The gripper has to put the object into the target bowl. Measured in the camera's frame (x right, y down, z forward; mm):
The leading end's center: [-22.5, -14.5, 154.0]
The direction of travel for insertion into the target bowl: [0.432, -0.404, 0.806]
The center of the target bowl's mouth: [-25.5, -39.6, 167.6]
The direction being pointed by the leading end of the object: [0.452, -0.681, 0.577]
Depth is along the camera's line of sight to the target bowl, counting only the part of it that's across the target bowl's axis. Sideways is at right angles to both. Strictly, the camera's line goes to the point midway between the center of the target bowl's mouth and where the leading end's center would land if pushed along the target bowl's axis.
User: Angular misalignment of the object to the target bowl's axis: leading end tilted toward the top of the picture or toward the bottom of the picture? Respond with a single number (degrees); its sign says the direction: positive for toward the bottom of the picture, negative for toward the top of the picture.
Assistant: -16
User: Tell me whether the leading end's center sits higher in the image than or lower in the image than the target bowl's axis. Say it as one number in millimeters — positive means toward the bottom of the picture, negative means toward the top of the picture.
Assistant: 20.4
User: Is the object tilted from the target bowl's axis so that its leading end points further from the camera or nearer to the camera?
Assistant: nearer
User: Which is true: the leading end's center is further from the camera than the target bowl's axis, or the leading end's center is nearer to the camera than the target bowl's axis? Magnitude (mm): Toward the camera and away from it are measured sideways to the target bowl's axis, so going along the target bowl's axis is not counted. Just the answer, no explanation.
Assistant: nearer, 3.5 mm
